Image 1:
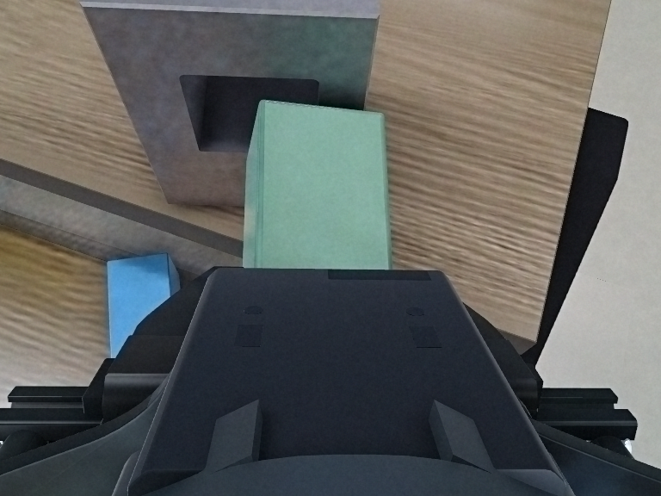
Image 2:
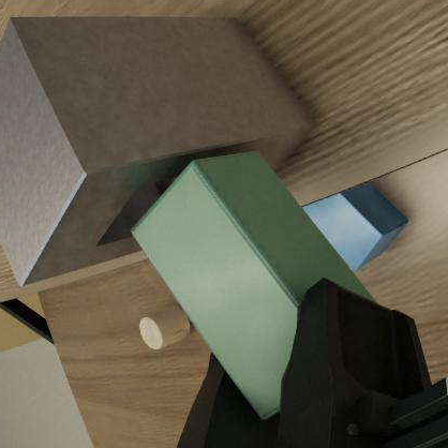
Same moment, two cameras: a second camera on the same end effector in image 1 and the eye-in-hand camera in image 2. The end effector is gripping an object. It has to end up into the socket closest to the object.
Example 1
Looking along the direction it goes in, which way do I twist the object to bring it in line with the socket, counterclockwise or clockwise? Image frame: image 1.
Twist it 11° counterclockwise.
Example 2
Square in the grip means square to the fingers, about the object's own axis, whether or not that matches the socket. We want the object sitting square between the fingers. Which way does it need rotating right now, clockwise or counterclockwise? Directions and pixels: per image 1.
It needs rotating counterclockwise, by 10°.
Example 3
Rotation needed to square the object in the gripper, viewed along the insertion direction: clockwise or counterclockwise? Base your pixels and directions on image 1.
Counterclockwise
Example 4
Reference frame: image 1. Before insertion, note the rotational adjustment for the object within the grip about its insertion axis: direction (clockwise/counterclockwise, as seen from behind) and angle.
Counterclockwise, 10°
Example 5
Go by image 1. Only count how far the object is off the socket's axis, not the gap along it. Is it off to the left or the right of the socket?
right
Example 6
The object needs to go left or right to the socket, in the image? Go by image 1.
Left
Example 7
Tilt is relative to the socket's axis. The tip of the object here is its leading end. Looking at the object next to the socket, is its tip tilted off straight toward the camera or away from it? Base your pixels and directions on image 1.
Its tip is tilted off toward the camera.
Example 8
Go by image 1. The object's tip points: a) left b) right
a
